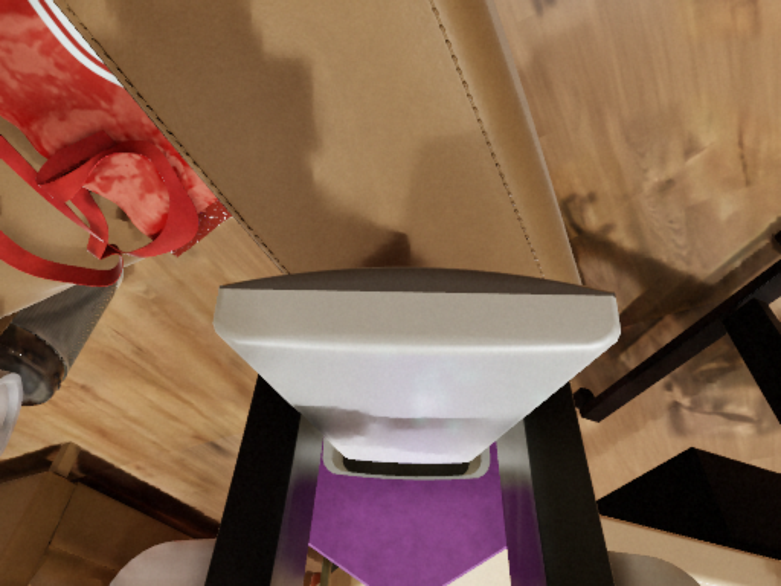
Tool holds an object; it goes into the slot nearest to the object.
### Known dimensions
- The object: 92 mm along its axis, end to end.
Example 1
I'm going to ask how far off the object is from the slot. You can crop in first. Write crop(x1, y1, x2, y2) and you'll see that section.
crop(330, 280, 580, 530)
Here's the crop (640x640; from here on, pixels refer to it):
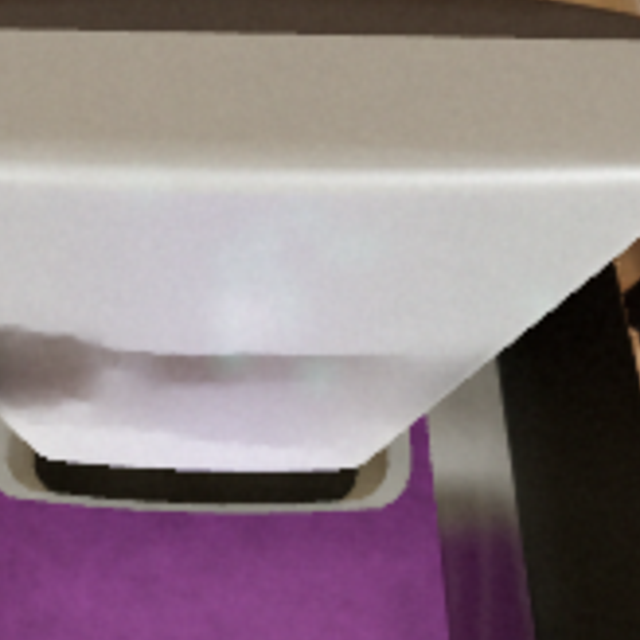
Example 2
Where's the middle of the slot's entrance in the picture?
[196, 436]
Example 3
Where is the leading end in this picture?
[201, 428]
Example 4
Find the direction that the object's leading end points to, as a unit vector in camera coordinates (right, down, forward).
[0.03, 0.39, 0.92]
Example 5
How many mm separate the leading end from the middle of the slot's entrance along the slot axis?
Unclear when looking along the axis: roughly 3 to 18 mm. A side view would help.
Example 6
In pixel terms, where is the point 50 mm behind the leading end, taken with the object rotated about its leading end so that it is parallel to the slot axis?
[206, 373]
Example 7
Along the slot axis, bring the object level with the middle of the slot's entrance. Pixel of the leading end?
[200, 432]
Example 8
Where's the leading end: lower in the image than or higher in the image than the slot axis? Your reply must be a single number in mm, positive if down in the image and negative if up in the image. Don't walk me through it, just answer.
-0.4
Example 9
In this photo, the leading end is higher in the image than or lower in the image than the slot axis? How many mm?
higher, 0.4 mm
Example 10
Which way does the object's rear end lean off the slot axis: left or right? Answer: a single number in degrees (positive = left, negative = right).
0
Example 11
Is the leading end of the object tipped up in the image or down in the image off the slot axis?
down
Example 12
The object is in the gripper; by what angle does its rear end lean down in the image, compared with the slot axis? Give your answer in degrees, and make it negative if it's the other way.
-3
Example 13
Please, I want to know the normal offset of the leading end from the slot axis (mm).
0.6 mm
